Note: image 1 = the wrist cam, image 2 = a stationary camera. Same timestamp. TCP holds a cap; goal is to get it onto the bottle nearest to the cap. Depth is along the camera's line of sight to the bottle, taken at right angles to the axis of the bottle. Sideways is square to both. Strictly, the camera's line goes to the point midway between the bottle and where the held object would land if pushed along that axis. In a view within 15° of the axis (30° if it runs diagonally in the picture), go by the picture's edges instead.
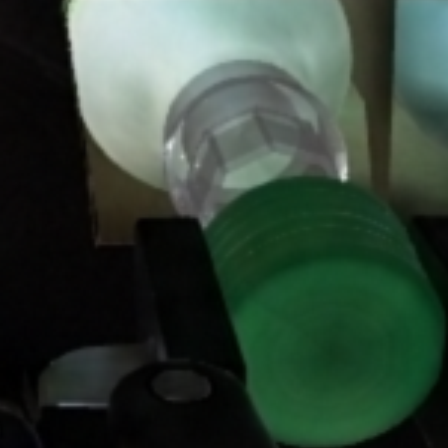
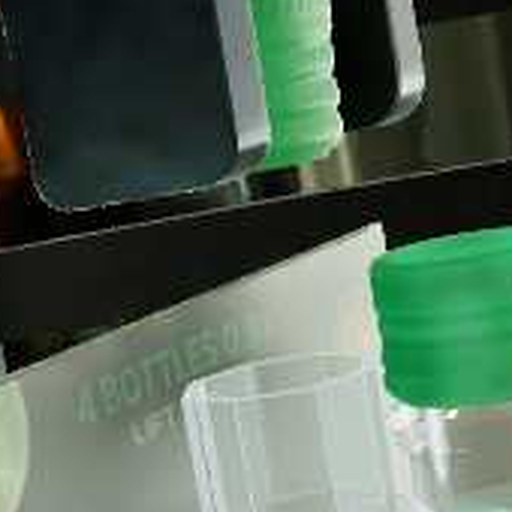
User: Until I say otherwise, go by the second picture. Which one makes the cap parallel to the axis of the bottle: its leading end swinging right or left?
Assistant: right
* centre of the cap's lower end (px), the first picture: [296, 267]
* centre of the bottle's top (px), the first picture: [276, 215]
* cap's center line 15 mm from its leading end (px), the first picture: [323, 339]
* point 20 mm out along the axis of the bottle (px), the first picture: [306, 283]
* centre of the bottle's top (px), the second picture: [280, 375]
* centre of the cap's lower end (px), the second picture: [211, 165]
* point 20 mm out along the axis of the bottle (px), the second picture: [244, 172]
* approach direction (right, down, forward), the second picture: [0.18, 0.97, 0.19]
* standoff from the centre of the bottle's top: 2.1 cm
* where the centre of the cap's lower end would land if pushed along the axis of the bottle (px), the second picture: [250, 380]
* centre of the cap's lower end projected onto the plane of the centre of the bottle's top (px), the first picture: [265, 197]
